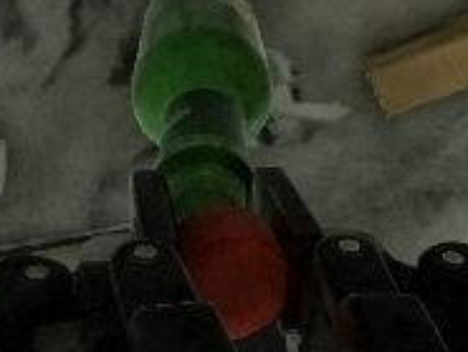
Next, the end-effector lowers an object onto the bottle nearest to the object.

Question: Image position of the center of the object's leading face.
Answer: (219, 255)
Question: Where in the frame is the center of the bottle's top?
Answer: (203, 227)
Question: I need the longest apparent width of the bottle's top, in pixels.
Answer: 86 px
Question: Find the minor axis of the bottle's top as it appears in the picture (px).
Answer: 72 px
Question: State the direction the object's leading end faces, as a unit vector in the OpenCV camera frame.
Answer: [-0.02, -0.38, 0.92]
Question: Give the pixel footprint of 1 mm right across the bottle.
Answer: 4.2
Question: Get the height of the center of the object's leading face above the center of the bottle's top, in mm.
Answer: 21 mm
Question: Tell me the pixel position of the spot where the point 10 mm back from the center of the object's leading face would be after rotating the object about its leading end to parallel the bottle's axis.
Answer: (219, 284)
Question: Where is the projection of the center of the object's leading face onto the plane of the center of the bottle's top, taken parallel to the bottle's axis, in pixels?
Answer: (218, 204)
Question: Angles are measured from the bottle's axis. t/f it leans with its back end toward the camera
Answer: true
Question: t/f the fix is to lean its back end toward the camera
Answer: false
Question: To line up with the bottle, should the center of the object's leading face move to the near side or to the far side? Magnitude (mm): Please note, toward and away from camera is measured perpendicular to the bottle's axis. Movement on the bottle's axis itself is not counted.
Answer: Far side, 6 mm
